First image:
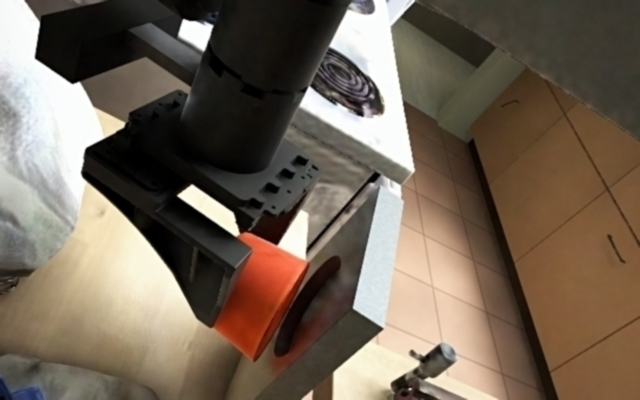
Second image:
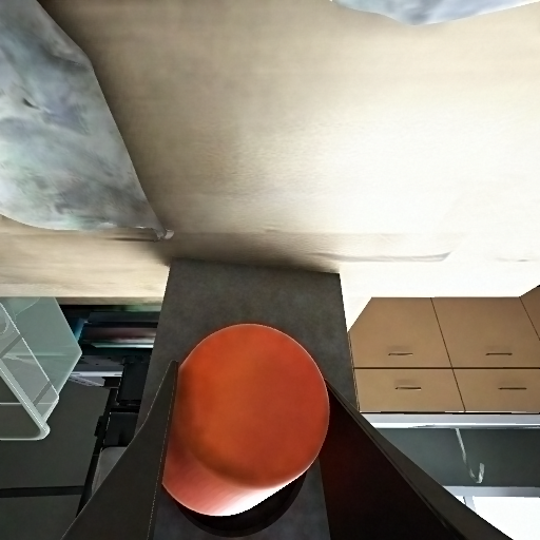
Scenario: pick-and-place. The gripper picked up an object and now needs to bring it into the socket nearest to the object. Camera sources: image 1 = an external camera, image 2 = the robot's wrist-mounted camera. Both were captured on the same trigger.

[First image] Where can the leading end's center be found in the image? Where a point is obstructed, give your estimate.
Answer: [282, 311]

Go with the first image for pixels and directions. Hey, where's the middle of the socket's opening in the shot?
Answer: [306, 304]

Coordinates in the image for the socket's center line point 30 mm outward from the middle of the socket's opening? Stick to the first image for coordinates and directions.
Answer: [269, 280]

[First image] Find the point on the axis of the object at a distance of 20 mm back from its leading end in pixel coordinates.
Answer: [256, 296]

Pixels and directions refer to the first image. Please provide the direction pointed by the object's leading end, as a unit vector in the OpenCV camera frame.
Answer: [0.88, 0.47, -0.10]

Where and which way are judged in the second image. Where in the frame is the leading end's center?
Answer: [226, 421]

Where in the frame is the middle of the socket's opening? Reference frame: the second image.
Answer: [240, 440]

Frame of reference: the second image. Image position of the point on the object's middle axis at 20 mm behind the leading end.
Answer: [236, 408]

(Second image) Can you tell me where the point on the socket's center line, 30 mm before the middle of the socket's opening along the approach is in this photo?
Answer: [246, 440]

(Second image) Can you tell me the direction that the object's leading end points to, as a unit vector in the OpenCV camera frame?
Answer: [-0.33, 0.66, 0.67]

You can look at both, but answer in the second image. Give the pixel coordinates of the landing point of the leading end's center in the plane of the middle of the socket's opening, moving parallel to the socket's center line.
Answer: [225, 422]

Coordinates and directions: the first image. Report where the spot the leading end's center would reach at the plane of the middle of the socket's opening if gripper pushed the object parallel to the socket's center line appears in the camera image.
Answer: [297, 320]

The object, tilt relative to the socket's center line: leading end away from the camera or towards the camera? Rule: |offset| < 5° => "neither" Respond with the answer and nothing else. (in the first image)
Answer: towards

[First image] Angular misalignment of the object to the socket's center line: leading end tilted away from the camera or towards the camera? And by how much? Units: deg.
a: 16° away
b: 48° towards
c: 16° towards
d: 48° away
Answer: c

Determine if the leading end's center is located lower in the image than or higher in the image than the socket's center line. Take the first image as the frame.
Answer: lower

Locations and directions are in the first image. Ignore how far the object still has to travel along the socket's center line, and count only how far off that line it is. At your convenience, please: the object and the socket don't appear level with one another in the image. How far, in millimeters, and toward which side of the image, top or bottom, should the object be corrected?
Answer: Toward the top, 12.0 mm

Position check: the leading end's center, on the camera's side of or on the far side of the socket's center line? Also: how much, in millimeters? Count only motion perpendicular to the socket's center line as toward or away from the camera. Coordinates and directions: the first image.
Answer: 0.3 mm to the camera's side

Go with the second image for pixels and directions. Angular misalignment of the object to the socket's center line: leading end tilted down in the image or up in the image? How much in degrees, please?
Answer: 13° down
